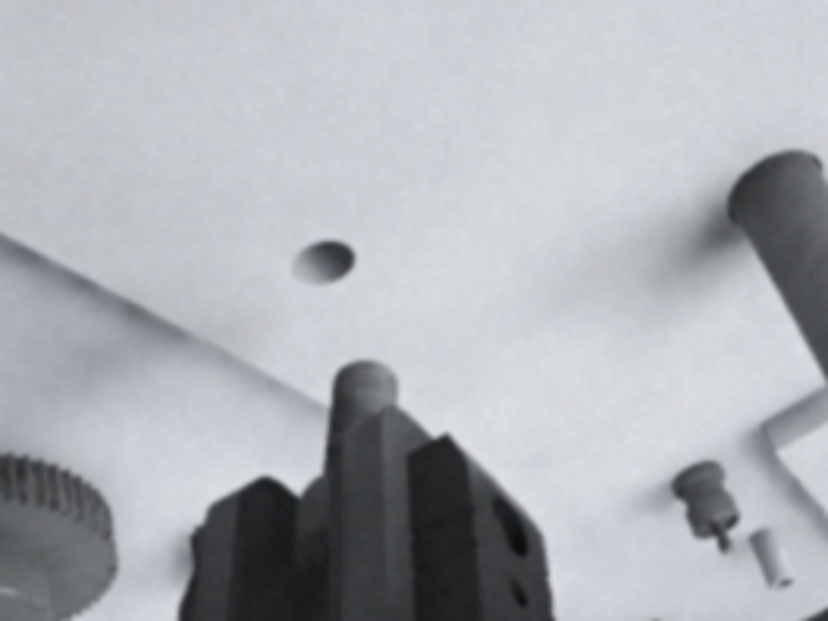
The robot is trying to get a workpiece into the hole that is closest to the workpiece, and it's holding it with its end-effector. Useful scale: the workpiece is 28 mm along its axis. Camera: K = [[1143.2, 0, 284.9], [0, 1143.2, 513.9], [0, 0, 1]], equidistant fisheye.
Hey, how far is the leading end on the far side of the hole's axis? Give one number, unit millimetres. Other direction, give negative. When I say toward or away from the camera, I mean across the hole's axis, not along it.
-5.5

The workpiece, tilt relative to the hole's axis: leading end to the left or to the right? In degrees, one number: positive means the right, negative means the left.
15

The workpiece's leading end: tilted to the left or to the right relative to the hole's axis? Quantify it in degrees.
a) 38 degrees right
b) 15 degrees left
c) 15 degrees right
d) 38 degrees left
c

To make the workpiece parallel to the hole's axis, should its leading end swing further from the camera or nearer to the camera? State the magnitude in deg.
Nearer, 15 degrees

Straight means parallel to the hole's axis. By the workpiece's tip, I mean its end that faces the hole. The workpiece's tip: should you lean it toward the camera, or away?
toward
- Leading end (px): (366, 383)
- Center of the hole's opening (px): (322, 264)
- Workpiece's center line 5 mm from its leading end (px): (363, 411)
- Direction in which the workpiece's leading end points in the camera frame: [0.11, -0.76, 0.64]

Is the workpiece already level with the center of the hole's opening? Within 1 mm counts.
No
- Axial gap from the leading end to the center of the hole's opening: 25.3 mm
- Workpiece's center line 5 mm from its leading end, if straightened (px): (376, 416)
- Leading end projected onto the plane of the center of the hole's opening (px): (320, 237)
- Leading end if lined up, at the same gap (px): (367, 409)
